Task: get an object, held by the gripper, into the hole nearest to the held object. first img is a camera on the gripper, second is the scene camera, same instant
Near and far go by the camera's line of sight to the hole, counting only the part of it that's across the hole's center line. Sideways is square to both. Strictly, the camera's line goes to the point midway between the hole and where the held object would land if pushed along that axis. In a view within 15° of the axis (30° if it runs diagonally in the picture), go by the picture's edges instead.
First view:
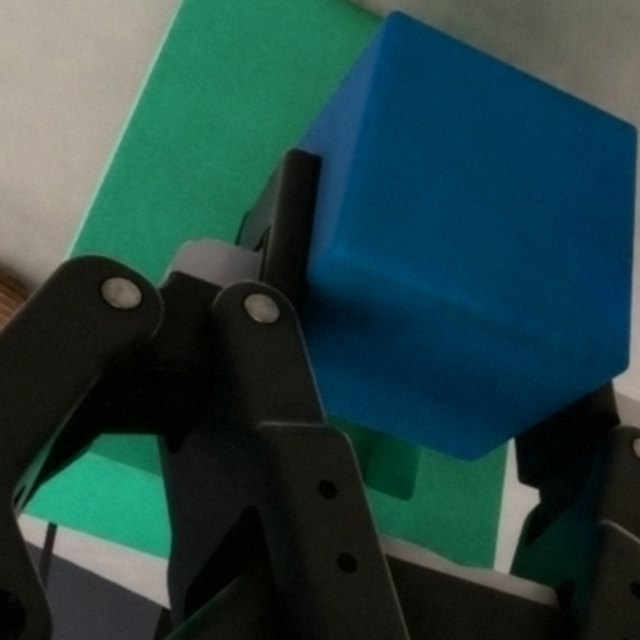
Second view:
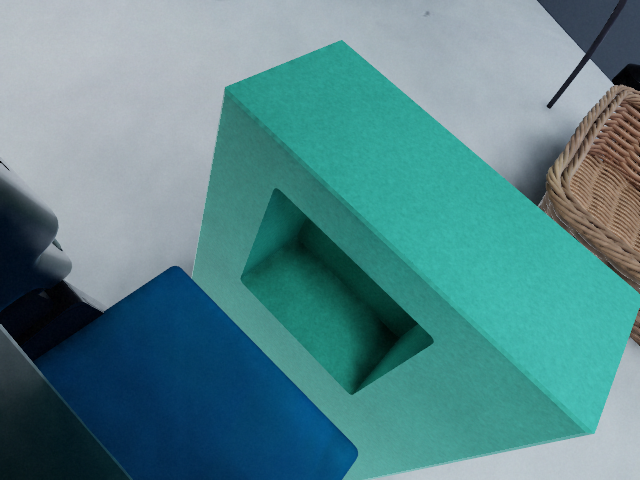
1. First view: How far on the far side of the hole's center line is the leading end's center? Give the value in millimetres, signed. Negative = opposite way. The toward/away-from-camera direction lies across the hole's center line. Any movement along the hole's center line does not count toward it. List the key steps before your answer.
The first view: leading end at (375, 306), hole at (325, 350)
The second view: leading end at (243, 386), hole at (318, 304)
Let g be the gap along the axis, d the offset away from the first view's camera, and s the offset downward in the first view
s ≈ 0.3 mm
In the first view it looks 12.6 mm out along the axis: 0.54 g + 0.84 d = 12.6
In the second view it looks 25.3 mm out along the axis: 0.87 g + 0.45 d - 0.2 s = 25.3
Solving: g = 32.0 mm, d = -5.6 mm
Final answer: -5.6
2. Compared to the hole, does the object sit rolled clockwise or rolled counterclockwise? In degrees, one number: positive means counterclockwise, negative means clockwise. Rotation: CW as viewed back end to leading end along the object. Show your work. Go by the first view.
Across its leading end, its midline runs from (255, 259) to (486, 350)
Matched to the hole, that would run from (256, 257) to (486, 352)
So it's rolled about 1° counterclockwise
Final answer: +1
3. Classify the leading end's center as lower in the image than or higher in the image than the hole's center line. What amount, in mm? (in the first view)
0.3 mm lower
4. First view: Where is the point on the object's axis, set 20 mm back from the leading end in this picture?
(422, 261)
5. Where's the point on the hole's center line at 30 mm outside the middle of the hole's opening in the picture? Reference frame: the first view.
(386, 293)
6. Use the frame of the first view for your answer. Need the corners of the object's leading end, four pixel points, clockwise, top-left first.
(285, 156), (499, 248), (472, 466), (221, 378)
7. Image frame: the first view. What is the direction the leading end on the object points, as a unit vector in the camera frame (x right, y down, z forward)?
[-0.46, 0.47, 0.76]
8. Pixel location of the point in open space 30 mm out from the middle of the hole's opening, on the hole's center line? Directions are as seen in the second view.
(239, 377)
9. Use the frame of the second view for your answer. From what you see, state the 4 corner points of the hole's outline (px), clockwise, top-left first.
(275, 185), (436, 341), (350, 396), (239, 280)
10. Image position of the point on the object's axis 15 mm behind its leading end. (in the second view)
(191, 437)
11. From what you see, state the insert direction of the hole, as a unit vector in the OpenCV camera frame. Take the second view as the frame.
[0.64, -0.51, 0.58]
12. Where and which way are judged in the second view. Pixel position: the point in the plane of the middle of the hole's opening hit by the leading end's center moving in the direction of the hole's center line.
(330, 303)
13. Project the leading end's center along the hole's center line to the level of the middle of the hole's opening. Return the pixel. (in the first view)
(310, 367)
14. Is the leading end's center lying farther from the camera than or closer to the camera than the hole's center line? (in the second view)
Closer
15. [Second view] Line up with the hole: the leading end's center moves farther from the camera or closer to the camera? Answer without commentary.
Farther
